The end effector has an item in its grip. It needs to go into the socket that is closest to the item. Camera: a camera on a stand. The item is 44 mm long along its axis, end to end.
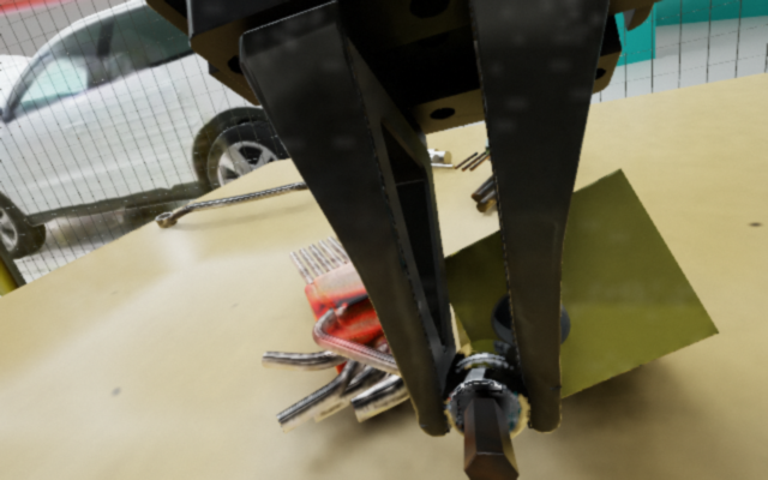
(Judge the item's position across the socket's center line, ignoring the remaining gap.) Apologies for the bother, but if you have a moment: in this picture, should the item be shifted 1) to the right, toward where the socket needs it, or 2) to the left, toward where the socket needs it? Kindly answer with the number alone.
1
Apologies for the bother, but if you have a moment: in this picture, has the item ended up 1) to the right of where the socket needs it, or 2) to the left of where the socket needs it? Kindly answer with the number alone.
2
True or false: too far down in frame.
True
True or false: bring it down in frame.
False
